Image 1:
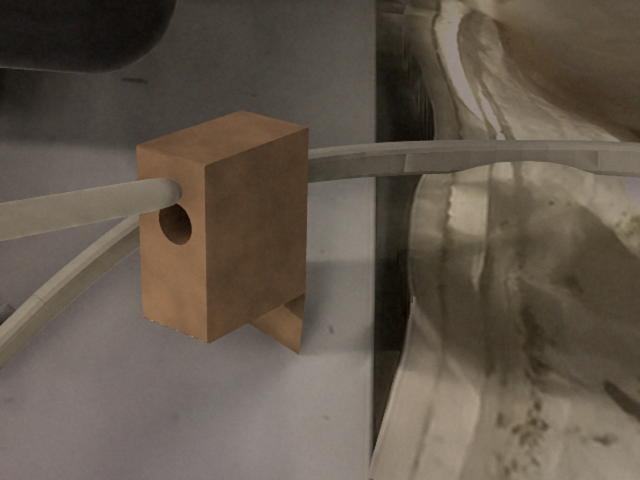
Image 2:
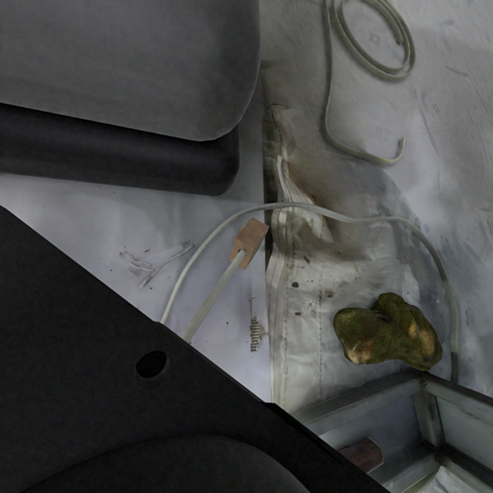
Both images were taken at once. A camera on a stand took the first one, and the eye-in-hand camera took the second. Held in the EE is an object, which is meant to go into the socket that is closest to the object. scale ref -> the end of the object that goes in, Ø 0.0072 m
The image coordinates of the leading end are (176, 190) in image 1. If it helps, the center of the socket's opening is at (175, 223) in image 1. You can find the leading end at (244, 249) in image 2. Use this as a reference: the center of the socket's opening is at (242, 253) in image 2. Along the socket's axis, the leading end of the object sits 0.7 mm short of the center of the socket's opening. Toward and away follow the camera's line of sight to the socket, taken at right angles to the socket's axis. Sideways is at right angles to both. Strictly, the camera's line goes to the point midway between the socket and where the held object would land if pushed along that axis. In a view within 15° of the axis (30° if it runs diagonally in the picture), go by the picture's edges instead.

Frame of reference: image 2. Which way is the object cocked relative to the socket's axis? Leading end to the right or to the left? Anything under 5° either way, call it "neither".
neither
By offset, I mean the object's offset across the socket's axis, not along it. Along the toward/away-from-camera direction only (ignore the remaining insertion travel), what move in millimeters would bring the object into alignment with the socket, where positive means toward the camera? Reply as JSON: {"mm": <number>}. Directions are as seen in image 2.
{"mm": -8.8}
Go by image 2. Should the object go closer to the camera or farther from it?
Farther
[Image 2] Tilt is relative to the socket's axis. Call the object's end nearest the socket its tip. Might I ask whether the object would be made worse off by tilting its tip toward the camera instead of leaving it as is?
No
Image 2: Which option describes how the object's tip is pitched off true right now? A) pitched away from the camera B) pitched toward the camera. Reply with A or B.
A
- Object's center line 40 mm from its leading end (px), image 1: (47, 213)
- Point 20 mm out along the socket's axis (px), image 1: (111, 249)
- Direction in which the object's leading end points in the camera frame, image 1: [0.55, -0.15, 0.82]
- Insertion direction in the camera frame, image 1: [0.60, -0.30, 0.74]
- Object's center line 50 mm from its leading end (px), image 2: (221, 285)
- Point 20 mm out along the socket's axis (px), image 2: (232, 266)
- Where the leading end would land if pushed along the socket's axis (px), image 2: (245, 249)
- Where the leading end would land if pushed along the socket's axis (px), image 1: (178, 189)
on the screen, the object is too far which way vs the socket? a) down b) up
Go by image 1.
b
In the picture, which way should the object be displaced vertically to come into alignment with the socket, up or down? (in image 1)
Down
